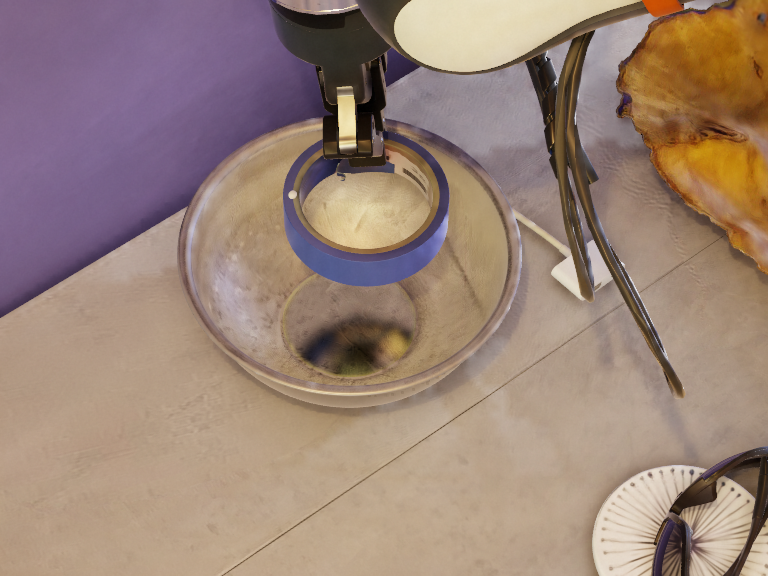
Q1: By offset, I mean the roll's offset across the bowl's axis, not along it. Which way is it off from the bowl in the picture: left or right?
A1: Right
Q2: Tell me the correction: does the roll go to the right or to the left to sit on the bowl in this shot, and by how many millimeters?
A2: To the left, 9 millimeters
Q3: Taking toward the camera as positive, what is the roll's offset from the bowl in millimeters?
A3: -14 mm
